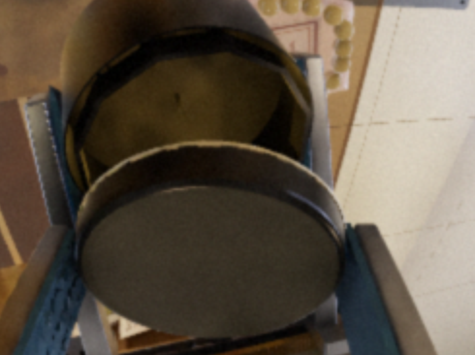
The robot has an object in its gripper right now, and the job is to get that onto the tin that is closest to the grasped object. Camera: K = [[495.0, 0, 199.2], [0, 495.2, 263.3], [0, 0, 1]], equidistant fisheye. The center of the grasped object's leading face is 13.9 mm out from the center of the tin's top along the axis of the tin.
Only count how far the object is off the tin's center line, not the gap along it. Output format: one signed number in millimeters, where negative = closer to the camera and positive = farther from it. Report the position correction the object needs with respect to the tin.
-16.9
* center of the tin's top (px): (197, 155)
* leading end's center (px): (210, 243)
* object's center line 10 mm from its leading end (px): (210, 276)
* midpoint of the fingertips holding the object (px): (211, 256)
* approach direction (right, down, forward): [-0.23, -0.78, 0.58]
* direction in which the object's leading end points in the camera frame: [0.03, -0.81, 0.58]
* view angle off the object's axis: 52°
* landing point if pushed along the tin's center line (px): (198, 204)
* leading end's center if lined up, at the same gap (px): (211, 195)
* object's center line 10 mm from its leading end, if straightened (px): (221, 275)
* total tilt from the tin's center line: 15°
